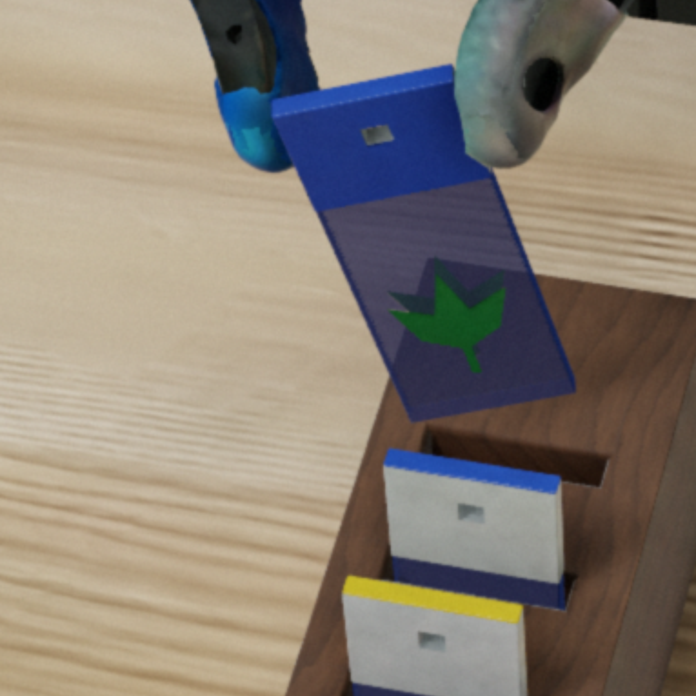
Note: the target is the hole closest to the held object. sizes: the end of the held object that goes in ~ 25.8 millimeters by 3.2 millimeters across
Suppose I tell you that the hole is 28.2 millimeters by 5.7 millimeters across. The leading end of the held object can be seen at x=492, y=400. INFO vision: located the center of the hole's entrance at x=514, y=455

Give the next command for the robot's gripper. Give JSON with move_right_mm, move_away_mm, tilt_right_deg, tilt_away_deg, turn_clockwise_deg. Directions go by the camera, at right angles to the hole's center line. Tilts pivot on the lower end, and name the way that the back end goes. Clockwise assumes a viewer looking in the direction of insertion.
{"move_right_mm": 2.9, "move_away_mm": -0.1, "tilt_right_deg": 12, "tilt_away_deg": 3, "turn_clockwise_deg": 16}

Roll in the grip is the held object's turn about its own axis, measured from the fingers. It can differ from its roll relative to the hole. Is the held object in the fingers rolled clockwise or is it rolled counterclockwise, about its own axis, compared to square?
counterclockwise
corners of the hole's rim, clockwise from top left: x=428, y=424, x=611, y=454, x=602, y=486, x=418, y=456
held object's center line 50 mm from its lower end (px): x=409, y=202
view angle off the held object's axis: 38°
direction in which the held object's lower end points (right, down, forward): [0.28, 0.55, 0.79]
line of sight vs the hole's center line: 39°
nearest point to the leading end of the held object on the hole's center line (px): x=512, y=400
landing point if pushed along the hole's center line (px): x=495, y=455
